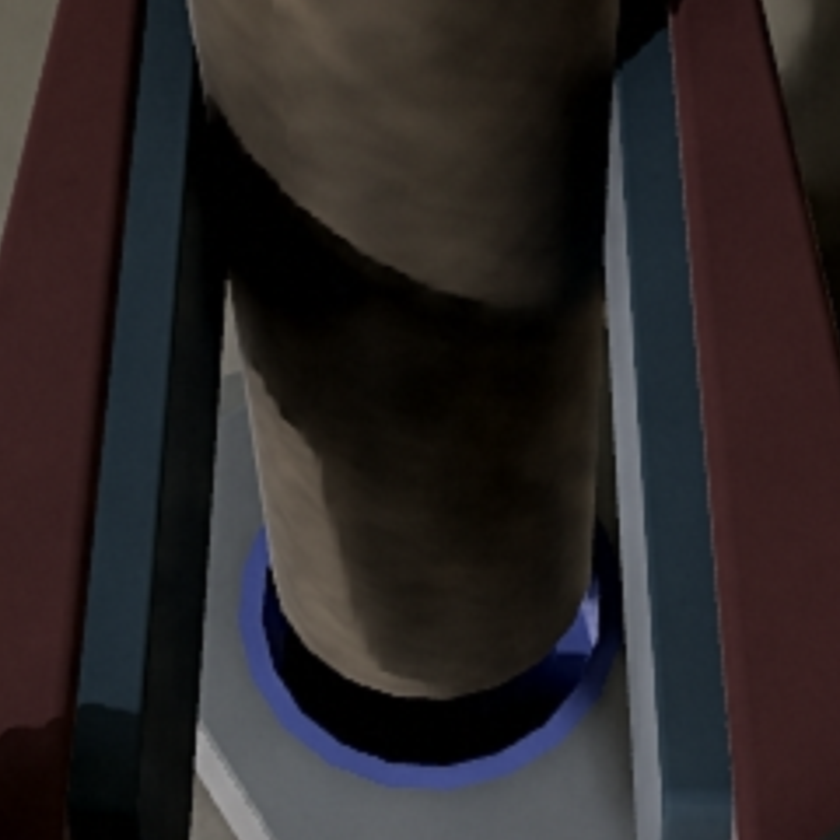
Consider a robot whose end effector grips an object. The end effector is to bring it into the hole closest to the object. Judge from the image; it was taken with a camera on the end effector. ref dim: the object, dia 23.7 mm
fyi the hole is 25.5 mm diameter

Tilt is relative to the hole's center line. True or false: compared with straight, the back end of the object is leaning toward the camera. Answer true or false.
false
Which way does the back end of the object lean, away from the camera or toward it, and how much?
Away from the camera, 5.7 degrees.
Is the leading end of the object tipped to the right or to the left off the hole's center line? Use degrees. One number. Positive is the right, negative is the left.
-1.3
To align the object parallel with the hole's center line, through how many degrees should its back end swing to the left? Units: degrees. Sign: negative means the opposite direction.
1.3
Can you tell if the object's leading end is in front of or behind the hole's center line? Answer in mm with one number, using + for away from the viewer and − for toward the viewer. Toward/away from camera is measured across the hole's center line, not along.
1.7
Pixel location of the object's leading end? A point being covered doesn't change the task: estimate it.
x=432, y=563
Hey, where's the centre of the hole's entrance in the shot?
x=430, y=603
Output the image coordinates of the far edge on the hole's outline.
x=414, y=448
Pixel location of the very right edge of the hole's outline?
x=599, y=586
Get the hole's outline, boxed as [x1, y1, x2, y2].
[263, 449, 598, 765]
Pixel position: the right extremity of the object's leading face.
x=586, y=549
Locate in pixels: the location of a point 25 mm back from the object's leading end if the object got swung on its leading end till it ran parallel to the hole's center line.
x=418, y=428
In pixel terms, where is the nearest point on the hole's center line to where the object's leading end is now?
x=428, y=585
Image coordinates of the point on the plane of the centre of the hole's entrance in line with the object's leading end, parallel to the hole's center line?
x=433, y=581
